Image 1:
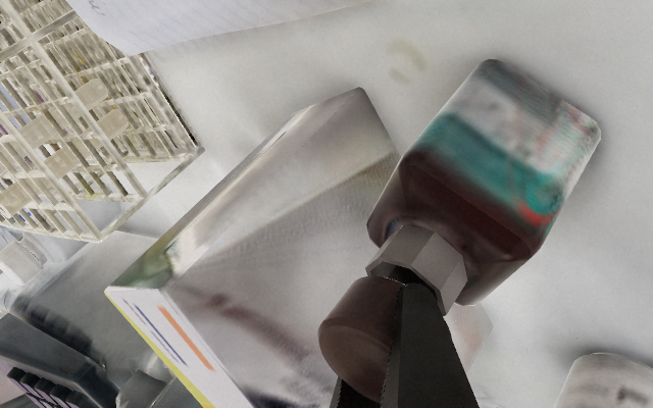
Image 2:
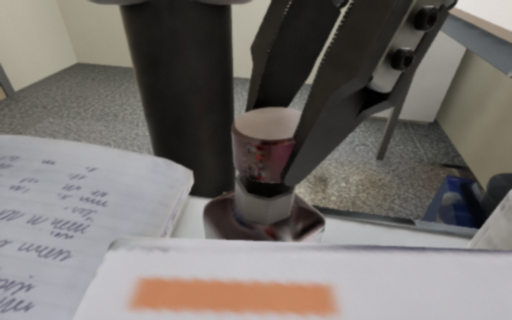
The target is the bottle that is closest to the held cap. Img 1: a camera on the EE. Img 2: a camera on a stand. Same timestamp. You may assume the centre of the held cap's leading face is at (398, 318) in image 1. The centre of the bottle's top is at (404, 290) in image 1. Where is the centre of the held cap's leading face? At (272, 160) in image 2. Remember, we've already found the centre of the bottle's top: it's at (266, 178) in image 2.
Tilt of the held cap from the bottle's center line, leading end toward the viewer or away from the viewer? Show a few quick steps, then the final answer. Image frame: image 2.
If it were straight, the held cap would be seen about 53° from end-on
It's seen about 58° from end-on
Its tail end leans 58 - 53 = 5° away from the viewer, so its leading end points toward the viewer
=> Toward
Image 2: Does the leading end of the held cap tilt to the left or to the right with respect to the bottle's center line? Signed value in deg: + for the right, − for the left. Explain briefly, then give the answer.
Leading end at (272, 160)
10 mm back along its center line: (272, 135)
If it were straight, that would be at (274, 136)
The difference has a component of 1.9 px to the left
At about 3.03 px/mm, that's 1.9 / 3.03 = 0.6 mm
Its tail end leans asin(0.6 / 10) = 3° that way, so its leading end points to the right
=> +3
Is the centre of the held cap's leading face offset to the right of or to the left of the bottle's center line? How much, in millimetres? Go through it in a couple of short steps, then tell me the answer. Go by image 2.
Leading end at (272, 160), bottle at (266, 178)
Gap along the axis ≈ 7.1 mm
Pushed straight on, it lands at (271, 176)
Its miss has a component of 5.5 px to the right
Scale that way ≈ 2.75 px/mm
Offset = 5.5 / 2.75 = 2.0 mm
=> Right, 2.0 mm
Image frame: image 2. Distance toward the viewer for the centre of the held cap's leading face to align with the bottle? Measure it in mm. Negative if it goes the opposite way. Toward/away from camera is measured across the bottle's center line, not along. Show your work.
Image 2: leading end at (272, 160), bottle at (266, 178)
Image 1: leading end at (398, 318), bottle at (404, 290)
Let g be the gap along the axis, d the offset away from image 2's camera, and s the offset to the right in image 2
s ≈ 2.0 mm
In image 2 it looks 6.4 mm out along the axis: 0.76 g + 0.65 d - 0.01 s = 6.4
In image 1 it looks 6.2 mm out along the axis: 0.86 g - 0.37 d + 0.35 s = 6.2
Solving: g = 7.1 mm, d = 1.6 mm
=> +1.6
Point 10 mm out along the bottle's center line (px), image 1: (383, 321)
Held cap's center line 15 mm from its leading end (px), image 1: (367, 366)
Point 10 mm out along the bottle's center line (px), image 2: (267, 156)
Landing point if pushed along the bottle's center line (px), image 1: (413, 297)
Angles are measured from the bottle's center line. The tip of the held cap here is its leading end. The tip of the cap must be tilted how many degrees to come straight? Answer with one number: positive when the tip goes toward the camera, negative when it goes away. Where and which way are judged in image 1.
+6°
